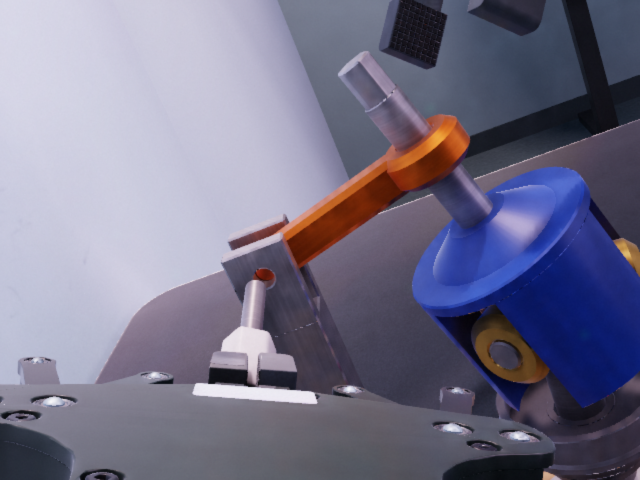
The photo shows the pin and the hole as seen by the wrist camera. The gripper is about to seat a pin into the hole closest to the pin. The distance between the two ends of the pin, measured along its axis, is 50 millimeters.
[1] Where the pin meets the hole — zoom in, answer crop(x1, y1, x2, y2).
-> crop(190, 230, 310, 350)
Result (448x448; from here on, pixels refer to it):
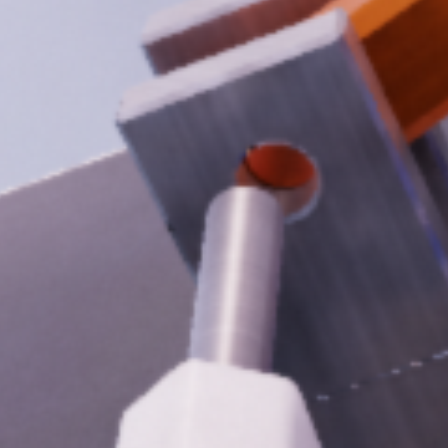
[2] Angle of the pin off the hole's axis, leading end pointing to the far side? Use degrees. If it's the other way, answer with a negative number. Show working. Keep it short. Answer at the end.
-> If it were straight, the pin would be seen about 26° from end-on
It's seen about 33° from end-on
Its rear end leans 33 - 26 = 7° to the far side, so its leading end points to the near side
=> -7
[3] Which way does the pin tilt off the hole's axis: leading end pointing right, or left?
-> Left
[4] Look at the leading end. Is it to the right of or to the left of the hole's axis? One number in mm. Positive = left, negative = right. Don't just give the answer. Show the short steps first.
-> Leading end at [246, 212], hole at [276, 181]
Gap along the axis ≈ 6.4 mm
Pushed straight in, it lands at [253, 177]
Its miss has a component of 23.2 px left
Scale that way ≈ 12.46 px/mm
Offset = 23.2 / 12.46 = 1.9 mm
=> 1.9
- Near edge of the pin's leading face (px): [253, 180]
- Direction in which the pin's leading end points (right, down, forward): [-0.01, -0.50, 0.87]
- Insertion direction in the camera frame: [0.01, -0.38, 0.93]
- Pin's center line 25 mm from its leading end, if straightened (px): [213, 368]
